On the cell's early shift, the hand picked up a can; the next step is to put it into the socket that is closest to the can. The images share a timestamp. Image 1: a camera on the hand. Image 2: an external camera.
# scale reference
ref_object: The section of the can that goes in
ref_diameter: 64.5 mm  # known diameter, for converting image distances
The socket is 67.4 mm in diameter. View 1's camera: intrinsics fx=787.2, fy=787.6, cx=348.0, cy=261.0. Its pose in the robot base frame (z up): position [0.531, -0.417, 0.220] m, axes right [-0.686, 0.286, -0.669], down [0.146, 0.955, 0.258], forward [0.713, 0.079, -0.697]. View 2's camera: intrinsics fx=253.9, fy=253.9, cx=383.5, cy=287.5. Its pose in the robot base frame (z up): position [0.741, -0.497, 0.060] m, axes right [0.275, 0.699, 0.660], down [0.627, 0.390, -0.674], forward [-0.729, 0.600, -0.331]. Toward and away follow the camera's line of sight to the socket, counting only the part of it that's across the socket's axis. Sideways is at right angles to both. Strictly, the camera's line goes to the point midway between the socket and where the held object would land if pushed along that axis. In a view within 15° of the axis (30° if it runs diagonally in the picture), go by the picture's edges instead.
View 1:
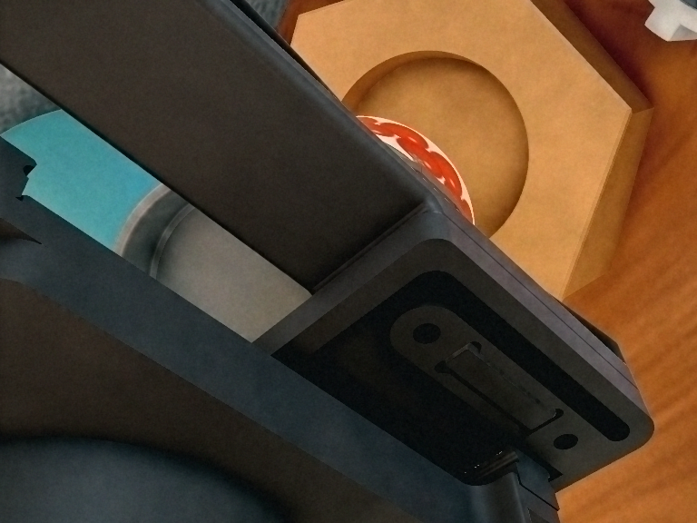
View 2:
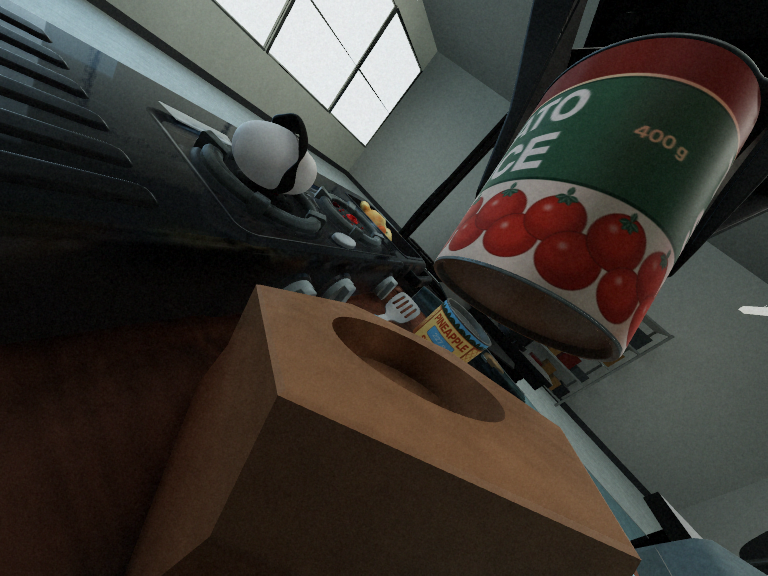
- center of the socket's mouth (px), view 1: (422, 157)
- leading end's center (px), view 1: (364, 227)
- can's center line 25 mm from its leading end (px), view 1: (339, 249)
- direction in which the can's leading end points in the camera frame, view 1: [0.29, -0.27, 0.92]
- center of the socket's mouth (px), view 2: (415, 358)
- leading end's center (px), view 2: (508, 309)
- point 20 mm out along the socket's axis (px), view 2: (438, 310)
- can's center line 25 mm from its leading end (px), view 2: (543, 253)
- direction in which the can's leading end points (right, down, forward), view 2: [-0.56, 0.83, -0.07]
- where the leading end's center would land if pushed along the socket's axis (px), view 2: (469, 385)
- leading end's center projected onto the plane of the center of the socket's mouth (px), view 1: (395, 220)

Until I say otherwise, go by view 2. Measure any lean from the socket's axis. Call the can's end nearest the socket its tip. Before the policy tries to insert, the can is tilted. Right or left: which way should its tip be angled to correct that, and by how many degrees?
Right, 5.2 degrees

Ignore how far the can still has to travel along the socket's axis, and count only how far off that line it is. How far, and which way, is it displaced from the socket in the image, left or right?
21.5 mm right

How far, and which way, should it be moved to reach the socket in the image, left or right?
21.5 mm left

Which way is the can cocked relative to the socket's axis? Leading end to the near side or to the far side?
near side

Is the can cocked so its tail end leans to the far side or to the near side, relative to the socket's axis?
far side

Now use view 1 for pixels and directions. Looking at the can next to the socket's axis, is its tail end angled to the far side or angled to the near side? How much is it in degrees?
2.2° to the near side

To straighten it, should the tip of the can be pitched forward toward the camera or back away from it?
The tip should be pitched forward toward the camera.
